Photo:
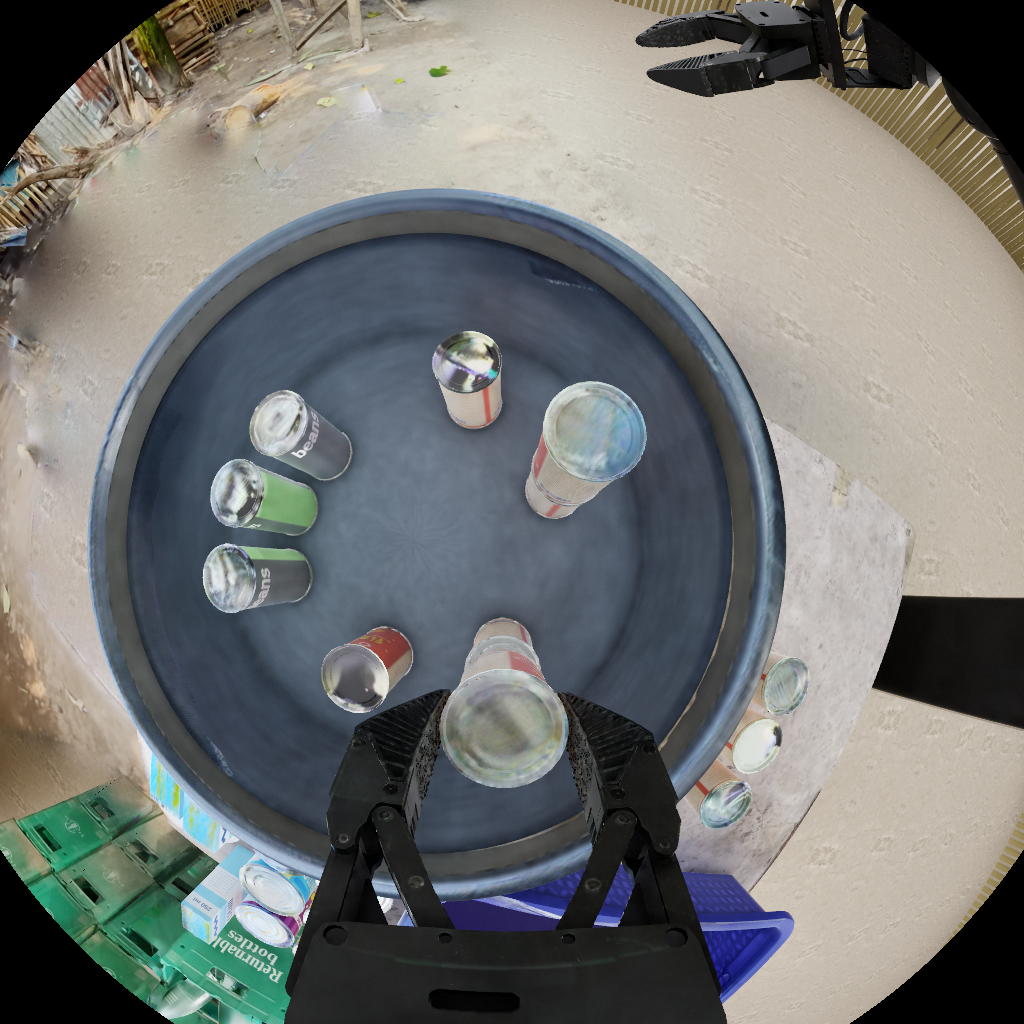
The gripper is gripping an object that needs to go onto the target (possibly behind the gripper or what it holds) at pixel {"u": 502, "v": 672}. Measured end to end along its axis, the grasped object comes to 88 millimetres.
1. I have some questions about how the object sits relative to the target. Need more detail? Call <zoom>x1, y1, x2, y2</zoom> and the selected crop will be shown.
<zoom>410, 630, 630, 850</zoom>
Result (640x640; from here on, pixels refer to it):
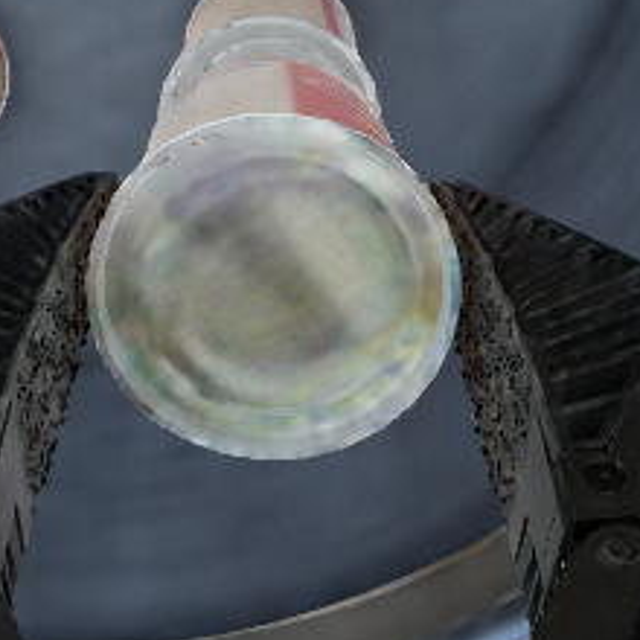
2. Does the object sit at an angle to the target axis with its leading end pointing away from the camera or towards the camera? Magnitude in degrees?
away, 6.3°
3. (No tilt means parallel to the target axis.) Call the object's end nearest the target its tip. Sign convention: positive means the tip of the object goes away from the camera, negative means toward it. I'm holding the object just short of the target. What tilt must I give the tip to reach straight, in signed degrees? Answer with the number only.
-6.3
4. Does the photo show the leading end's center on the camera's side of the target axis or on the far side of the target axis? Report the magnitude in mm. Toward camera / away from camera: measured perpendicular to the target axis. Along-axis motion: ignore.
far side, 2 mm
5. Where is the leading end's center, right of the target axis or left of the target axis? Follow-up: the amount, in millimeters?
0 mm
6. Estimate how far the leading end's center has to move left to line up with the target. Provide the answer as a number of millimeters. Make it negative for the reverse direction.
0
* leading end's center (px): [270, 173]
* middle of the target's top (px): [269, 122]
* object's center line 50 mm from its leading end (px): [271, 230]
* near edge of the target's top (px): [270, 14]
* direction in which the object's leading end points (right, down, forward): [-0.03, 0.22, 0.97]
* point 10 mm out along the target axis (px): [269, 134]
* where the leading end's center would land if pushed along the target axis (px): [270, 132]
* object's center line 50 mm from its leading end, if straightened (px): [269, 260]
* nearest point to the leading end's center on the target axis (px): [268, 162]
